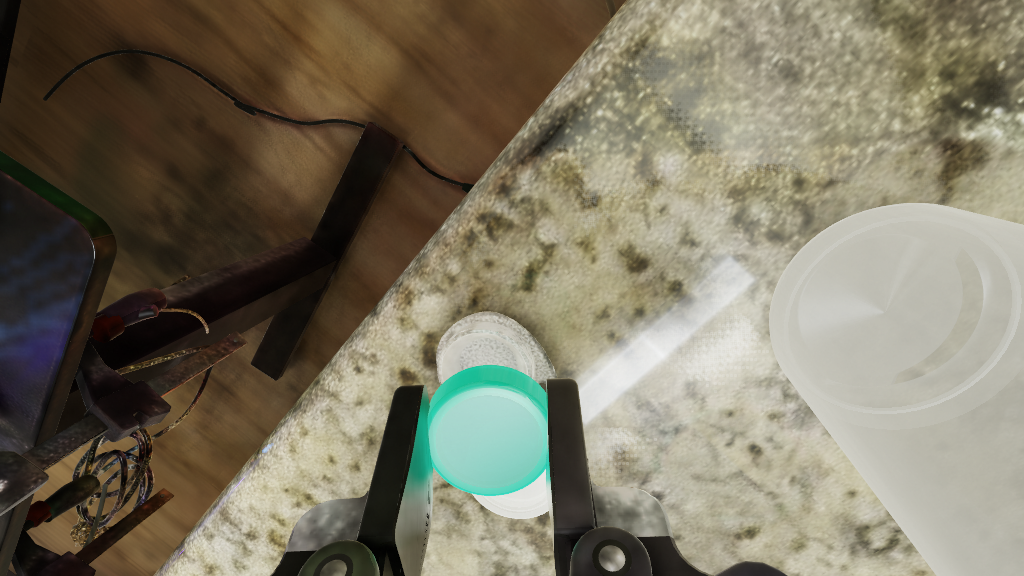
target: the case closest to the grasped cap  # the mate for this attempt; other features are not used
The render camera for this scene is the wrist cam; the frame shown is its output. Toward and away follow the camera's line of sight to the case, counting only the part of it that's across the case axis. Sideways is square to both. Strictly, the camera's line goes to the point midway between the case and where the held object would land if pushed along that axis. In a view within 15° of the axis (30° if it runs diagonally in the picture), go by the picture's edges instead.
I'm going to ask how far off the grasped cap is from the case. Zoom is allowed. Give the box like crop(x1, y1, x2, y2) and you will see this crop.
crop(390, 270, 640, 520)
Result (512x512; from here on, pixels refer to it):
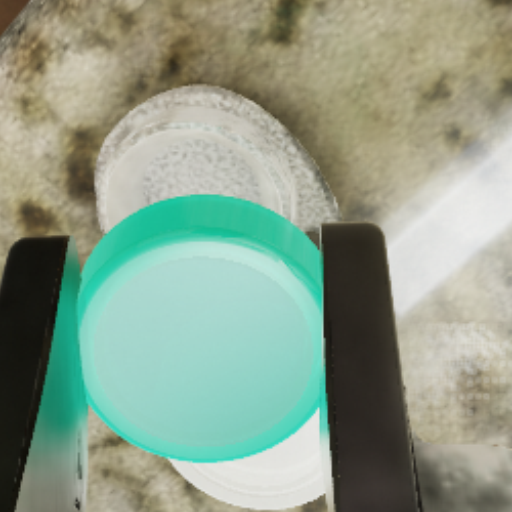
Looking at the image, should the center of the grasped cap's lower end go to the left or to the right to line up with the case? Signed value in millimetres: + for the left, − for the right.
6.6
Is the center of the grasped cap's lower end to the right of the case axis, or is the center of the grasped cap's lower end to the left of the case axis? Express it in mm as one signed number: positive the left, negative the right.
-6.6
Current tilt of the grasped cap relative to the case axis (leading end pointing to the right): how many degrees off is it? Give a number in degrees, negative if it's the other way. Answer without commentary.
-8
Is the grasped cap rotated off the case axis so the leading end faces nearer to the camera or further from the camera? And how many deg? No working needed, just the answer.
4° further
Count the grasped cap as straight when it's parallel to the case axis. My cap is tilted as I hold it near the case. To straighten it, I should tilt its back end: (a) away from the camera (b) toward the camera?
a
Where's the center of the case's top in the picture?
(193, 213)
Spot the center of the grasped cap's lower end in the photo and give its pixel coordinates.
(207, 312)
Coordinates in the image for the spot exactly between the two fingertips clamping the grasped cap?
(203, 292)
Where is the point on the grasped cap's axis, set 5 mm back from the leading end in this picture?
(205, 336)
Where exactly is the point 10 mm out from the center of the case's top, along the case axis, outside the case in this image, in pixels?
(176, 248)
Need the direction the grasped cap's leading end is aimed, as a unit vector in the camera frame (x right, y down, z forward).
[0.01, -0.30, 0.96]
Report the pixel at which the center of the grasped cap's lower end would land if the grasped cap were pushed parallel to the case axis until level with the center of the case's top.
(240, 223)
